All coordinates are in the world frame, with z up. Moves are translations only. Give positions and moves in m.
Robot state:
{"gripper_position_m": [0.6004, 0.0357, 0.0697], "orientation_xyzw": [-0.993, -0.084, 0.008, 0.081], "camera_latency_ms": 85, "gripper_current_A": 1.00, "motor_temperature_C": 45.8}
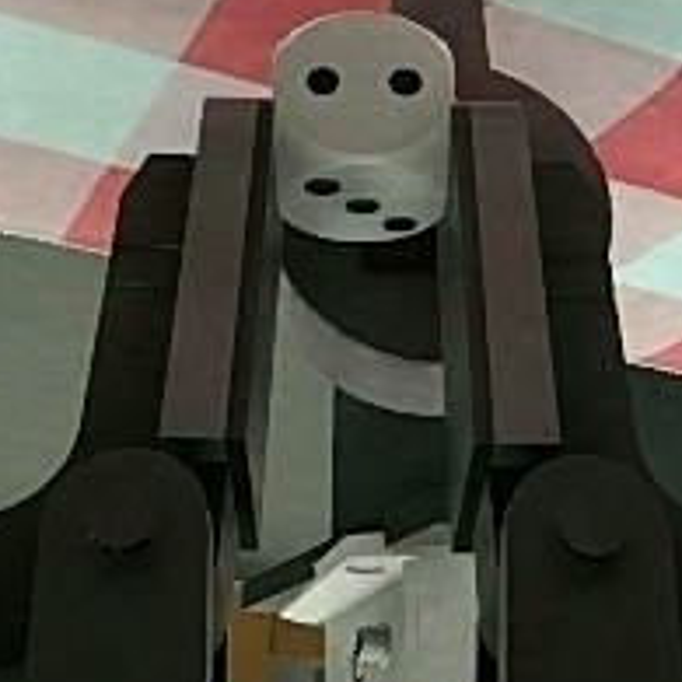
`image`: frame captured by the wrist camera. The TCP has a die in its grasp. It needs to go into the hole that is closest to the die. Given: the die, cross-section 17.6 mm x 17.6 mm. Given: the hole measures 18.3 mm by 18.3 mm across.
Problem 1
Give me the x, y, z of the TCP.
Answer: [0.6004, 0.0357, 0.0697]

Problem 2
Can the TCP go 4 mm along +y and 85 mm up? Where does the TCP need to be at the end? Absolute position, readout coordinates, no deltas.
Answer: [0.6004, 0.0397, 0.1547]
